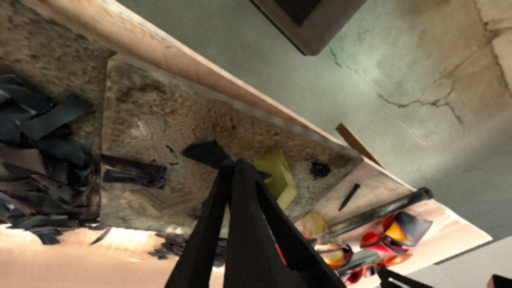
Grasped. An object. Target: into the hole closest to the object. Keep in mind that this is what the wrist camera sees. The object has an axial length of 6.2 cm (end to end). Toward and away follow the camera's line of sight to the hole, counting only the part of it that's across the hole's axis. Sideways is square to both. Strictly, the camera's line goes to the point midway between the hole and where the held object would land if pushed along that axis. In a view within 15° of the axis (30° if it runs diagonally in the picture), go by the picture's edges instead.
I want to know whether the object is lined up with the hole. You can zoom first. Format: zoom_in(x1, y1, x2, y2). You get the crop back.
zoom_in(170, 100, 300, 230)
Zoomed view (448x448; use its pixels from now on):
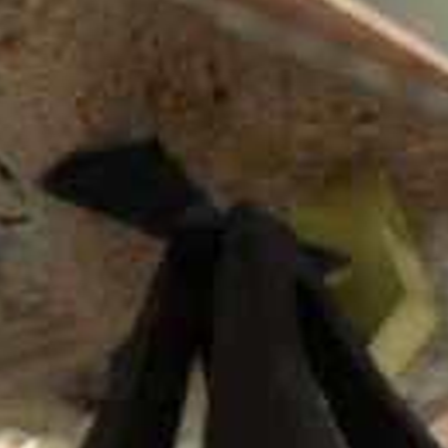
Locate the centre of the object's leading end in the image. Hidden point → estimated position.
x=315, y=279
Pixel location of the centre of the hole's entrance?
x=322, y=283
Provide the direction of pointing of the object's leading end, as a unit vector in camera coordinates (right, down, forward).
[0.56, 0.43, 0.71]
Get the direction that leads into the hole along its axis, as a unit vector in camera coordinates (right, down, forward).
[0.34, 0.33, 0.88]
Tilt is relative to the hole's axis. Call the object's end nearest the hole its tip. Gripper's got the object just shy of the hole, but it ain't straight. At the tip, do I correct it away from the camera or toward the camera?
Away
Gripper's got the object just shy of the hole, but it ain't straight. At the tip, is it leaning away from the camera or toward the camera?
Toward
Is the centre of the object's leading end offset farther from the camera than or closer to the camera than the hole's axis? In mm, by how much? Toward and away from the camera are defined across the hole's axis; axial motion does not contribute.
0 mm
